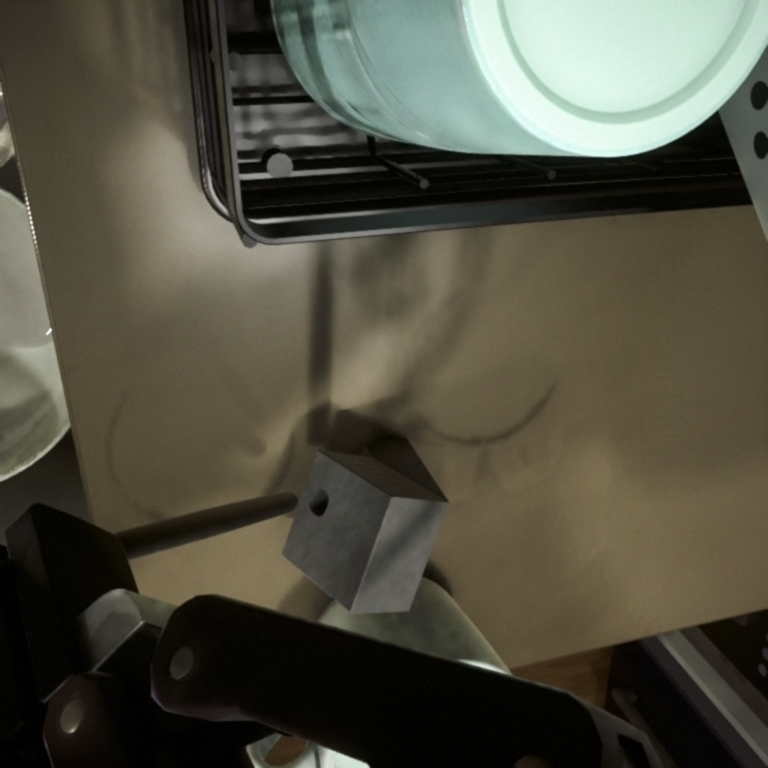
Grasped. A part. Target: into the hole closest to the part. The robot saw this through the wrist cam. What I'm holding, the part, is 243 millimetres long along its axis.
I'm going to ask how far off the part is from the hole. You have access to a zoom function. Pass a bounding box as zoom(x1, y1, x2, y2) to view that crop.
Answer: zoom(220, 420, 350, 550)
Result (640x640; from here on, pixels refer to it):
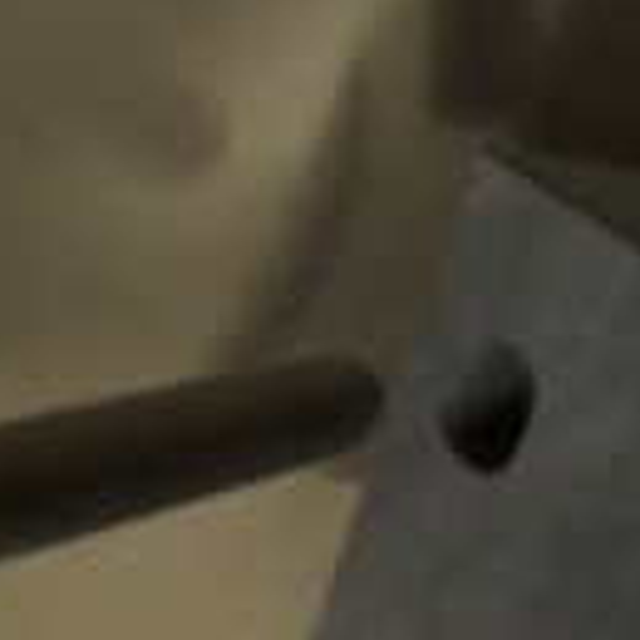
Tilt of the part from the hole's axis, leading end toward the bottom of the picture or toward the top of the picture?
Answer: Up
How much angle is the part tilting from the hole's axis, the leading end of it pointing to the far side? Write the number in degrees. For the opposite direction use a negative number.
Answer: +36
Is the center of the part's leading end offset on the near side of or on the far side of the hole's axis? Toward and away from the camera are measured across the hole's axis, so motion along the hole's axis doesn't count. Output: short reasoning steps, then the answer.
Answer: Leading end at (337,400), hole at (486,403)
Gap along the axis ≈ 9.4 mm
Pushed straight in, it lands at (429,408)
Its miss has a component of 56.9 px to the far side
Scale that way ≈ 8.29 px/mm
Offset = 56.9 / 8.29 = 6.9 mm
Answer: Far side
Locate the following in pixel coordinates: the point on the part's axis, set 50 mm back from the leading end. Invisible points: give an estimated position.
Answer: (130,456)
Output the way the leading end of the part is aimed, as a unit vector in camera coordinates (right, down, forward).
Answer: [0.15, 0.08, 0.99]
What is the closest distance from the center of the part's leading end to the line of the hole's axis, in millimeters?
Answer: 6.9 mm
